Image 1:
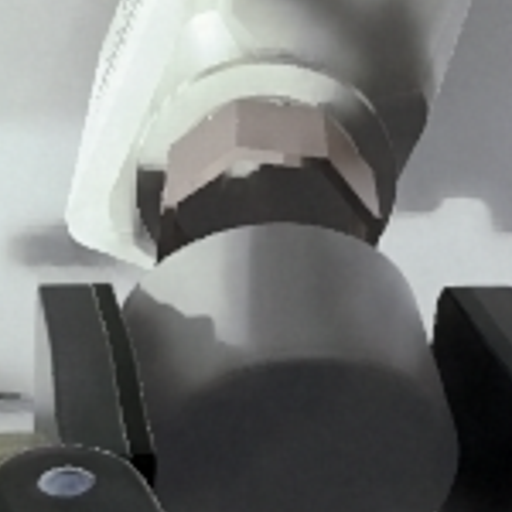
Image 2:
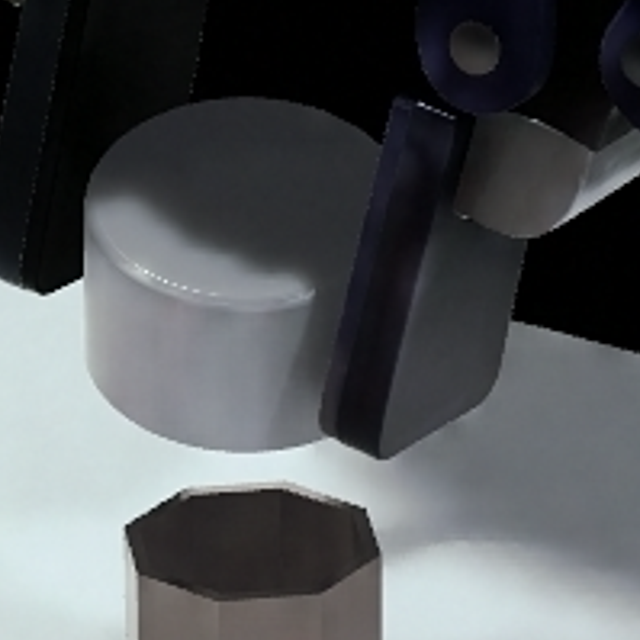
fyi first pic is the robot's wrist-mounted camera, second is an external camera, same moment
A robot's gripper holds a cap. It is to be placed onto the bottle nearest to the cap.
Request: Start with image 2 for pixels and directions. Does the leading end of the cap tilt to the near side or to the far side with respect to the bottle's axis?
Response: Far side

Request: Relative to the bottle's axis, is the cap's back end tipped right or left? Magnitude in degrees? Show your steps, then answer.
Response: Leading end at [245, 342]
10 mm back along its center line: [245, 261]
If it were straight, that would be at [243, 246]
The difference has a component of 2.1 px right
At about 10.84 px/mm, that's 2.1 / 10.84 = 0.2 mm
Its back end leans asin(0.2 / 10) = 1° that way, so its leading end points left
Answer: Right, 1°

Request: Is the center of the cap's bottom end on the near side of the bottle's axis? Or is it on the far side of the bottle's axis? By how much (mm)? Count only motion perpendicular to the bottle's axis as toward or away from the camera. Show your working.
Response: Image 2: leading end at [245, 342], bottle at [251, 539]
Image 1: leading end at [263, 345], bottle at [265, 252]
Let g be the gap along the axis, d the offset away from image 2's camera, and s the offset to the right in image 2
s ≈ -0.2 mm
In image 2 it looks 18.3 mm out along the axis: 0.88 g + 0.48 d = 18.3
In image 1 it looks 9.0 mm out along the axis: 0.45 g - 0.79 d - 0.42 s = 9.0
Solving: g = 20.6 mm, d = 0.4 mm
Answer: Far side, 0.4 mm
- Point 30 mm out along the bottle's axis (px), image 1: [268, 399]
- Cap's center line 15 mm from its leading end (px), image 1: [288, 457]
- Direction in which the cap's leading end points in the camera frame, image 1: [-0.03, -0.61, 0.79]
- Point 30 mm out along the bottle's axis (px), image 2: [245, 254]
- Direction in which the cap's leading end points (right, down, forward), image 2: [0.03, 0.74, 0.67]
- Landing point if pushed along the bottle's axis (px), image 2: [249, 537]
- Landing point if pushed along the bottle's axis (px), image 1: [262, 249]

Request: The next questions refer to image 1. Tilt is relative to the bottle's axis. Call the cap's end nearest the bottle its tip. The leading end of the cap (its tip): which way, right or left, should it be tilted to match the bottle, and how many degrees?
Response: Right, 8°

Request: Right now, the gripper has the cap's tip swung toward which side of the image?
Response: Left
